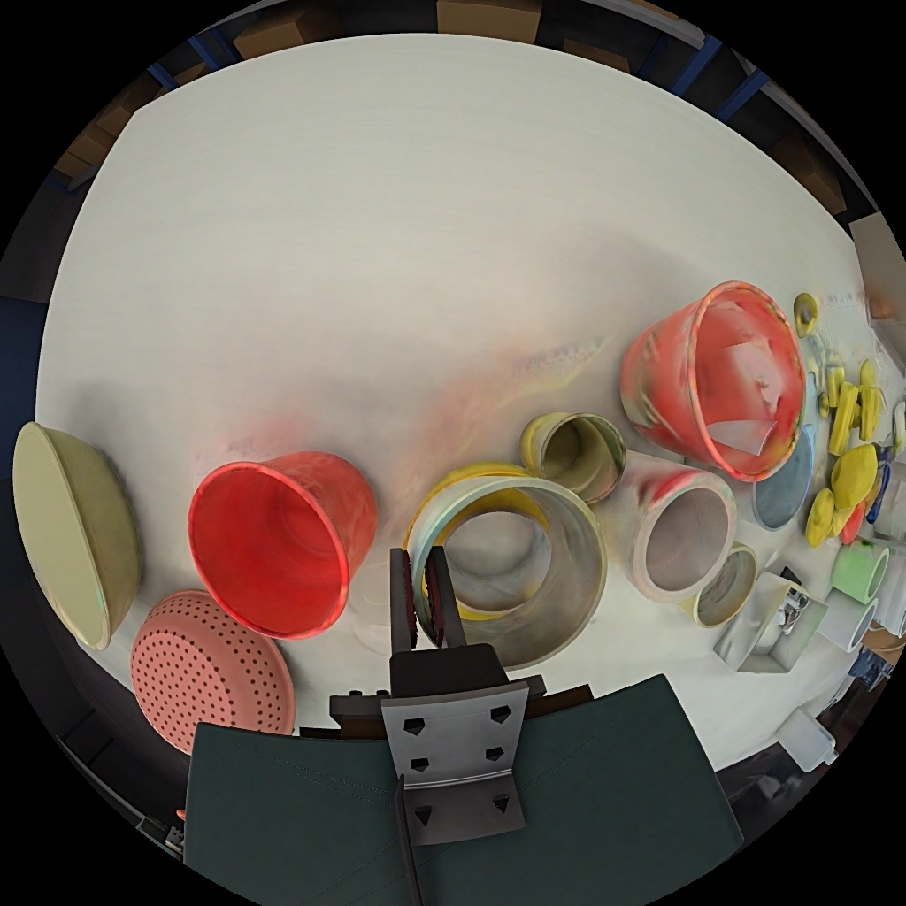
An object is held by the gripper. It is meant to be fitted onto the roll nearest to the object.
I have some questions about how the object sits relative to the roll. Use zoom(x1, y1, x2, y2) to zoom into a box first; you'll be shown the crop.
zoom(220, 280, 670, 730)
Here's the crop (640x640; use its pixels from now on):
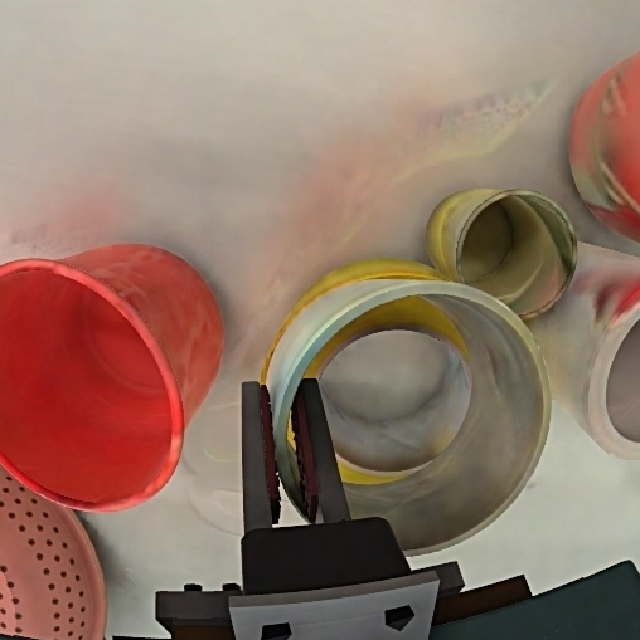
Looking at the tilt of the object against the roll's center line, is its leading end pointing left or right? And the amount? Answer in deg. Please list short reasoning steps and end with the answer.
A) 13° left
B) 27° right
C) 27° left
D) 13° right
Leading end at (379, 391)
50 mm back along its center line: (422, 428)
If it were straight, that would be at (392, 456)
The difference has a component of 36.0 px right
At about 3.28 px/mm, that's 36.0 / 3.28 = 11.0 mm
Its rear end leans asin(11.0 / 50) = 13° that way, so its leading end points left
=> A
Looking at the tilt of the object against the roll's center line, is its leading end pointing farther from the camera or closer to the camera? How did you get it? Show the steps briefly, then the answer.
Leading end at (379, 391)
50 mm back along its center line: (422, 428)
If it were straight, that would be at (392, 456)
The difference has a component of 18.1 px closer to the camera
At about 2.7 px/mm, that's 18.1 / 2.7 = 6.7 mm
Its rear end leans asin(6.7 / 50) = 8° that way, so its leading end points farther from the camera
=> Farther
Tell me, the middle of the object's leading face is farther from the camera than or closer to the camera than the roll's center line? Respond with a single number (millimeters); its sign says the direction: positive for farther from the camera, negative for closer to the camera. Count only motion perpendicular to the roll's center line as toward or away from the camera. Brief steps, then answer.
Leading end at (379, 391), roll at (394, 406)
Gap along the axis ≈ 38.3 mm
Pushed straight on, it lands at (372, 358)
Its miss has a component of 51.7 px closer to the camera
Scale that way ≈ 1.85 px/mm
Offset = 51.7 / 1.85 = 27.9 mm
=> -27.9
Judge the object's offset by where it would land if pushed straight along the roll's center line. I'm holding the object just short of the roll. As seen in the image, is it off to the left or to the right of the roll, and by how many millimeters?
To the left, 5.1 mm
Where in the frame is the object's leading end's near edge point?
(349, 283)
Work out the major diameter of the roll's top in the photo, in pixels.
267
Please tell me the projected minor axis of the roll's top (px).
235
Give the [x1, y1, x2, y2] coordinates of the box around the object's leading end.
[265, 279, 480, 492]
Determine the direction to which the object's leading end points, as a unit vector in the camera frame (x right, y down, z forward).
[-0.17, 0.06, 0.98]
